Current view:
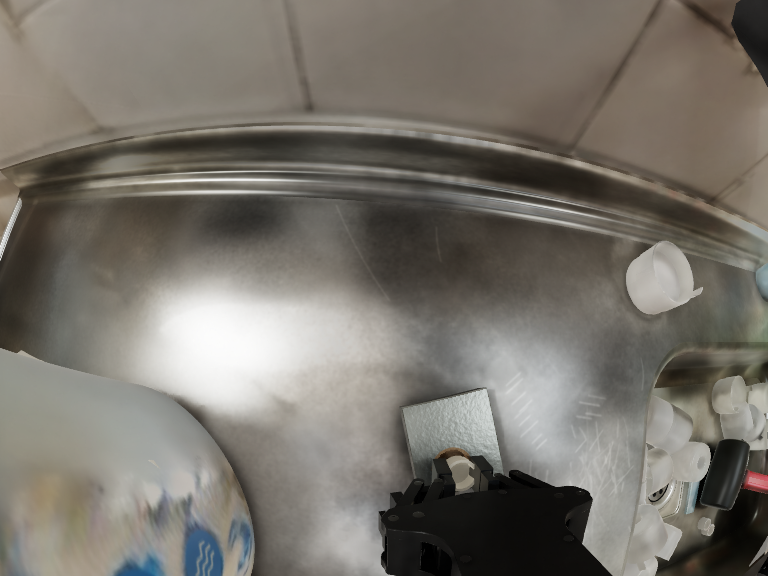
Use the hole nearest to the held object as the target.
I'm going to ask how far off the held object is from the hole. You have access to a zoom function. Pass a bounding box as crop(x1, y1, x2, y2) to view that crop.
crop(410, 420, 510, 520)
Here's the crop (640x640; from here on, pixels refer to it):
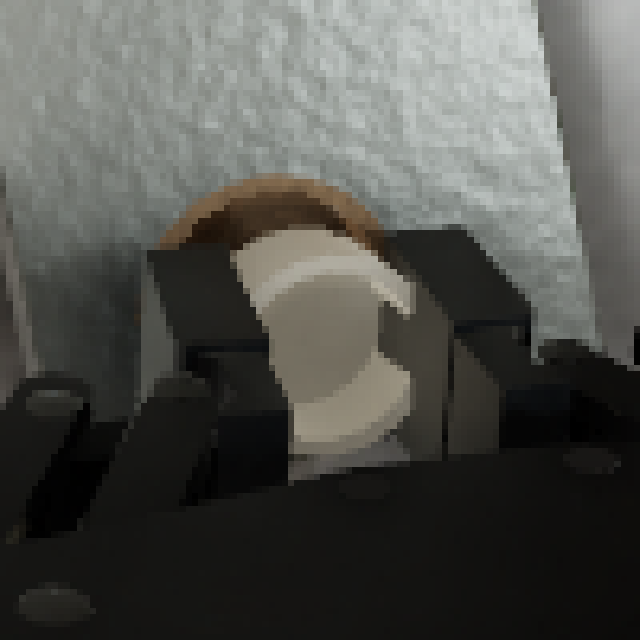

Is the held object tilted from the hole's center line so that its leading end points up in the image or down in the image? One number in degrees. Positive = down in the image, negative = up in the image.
-1

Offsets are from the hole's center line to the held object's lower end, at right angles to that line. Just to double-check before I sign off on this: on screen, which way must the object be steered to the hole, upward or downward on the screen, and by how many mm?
Upward, 1.8 mm
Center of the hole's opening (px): [271, 303]
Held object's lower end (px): [293, 321]
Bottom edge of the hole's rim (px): [270, 411]
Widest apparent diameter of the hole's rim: 231 px
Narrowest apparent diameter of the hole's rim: 210 px
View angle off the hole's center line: 18°
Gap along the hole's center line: 1.2 mm
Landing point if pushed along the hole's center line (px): [291, 319]
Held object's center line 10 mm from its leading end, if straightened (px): [319, 344]
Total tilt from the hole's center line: 1°
